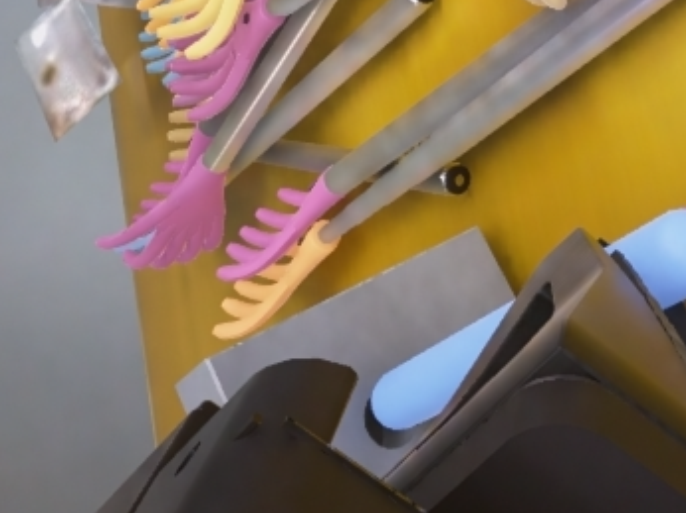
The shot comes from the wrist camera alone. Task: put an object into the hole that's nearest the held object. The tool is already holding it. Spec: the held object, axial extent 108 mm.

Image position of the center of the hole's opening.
(391, 416)

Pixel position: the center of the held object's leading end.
(393, 402)

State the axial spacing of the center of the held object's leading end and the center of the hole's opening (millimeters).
3 mm

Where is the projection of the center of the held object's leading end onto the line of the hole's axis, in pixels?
(396, 414)

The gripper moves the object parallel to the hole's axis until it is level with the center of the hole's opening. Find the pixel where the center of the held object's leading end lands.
(388, 405)

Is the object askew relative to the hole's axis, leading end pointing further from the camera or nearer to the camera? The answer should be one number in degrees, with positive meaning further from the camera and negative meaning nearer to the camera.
1

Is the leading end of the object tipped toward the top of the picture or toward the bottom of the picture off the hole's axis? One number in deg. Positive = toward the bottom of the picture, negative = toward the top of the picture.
-1

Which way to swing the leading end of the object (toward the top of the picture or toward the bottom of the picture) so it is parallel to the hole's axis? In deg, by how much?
Down, 1°

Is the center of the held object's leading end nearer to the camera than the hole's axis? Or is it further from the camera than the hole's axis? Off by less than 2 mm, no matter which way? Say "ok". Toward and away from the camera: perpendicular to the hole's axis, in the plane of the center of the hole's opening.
ok

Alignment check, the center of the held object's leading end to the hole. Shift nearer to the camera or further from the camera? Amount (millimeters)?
0 mm

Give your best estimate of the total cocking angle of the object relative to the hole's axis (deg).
1°
